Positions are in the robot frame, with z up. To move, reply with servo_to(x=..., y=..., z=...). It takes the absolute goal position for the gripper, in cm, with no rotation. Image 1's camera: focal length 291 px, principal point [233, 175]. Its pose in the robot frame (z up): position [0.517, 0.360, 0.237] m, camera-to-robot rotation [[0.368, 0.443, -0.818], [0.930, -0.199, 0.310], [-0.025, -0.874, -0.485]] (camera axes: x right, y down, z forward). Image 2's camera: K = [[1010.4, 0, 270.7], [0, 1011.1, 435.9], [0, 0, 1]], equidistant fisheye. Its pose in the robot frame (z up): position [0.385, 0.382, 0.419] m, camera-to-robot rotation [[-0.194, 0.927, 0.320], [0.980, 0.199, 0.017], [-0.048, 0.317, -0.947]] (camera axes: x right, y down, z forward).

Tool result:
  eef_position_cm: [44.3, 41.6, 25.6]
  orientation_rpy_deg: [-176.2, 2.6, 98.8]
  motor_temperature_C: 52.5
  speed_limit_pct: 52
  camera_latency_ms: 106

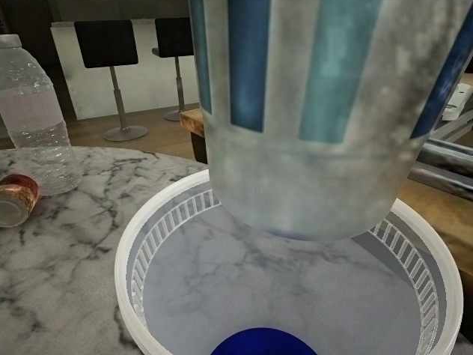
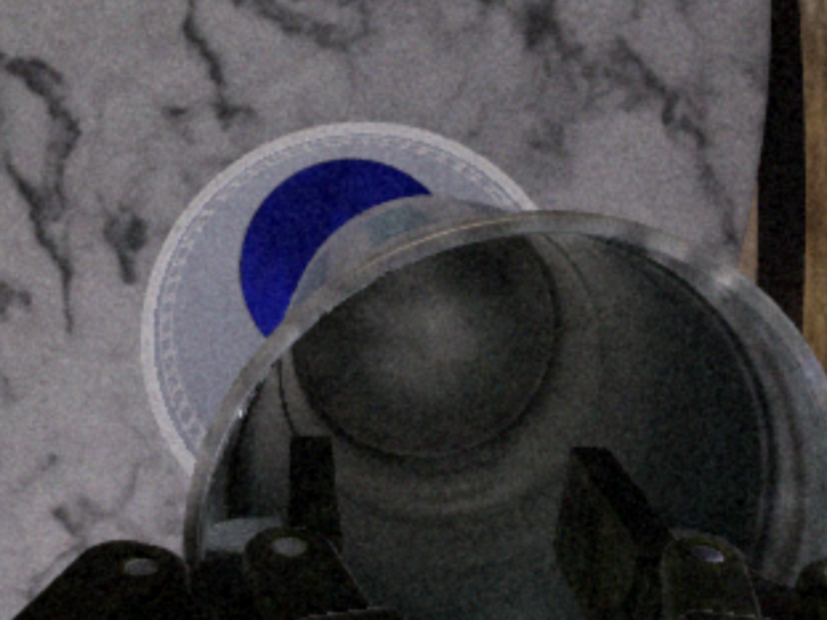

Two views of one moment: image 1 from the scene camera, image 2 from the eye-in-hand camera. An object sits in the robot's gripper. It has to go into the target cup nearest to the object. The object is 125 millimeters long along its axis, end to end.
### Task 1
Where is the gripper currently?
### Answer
[44.3, 41.6, 25.6]
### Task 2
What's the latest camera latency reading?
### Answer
106 ms
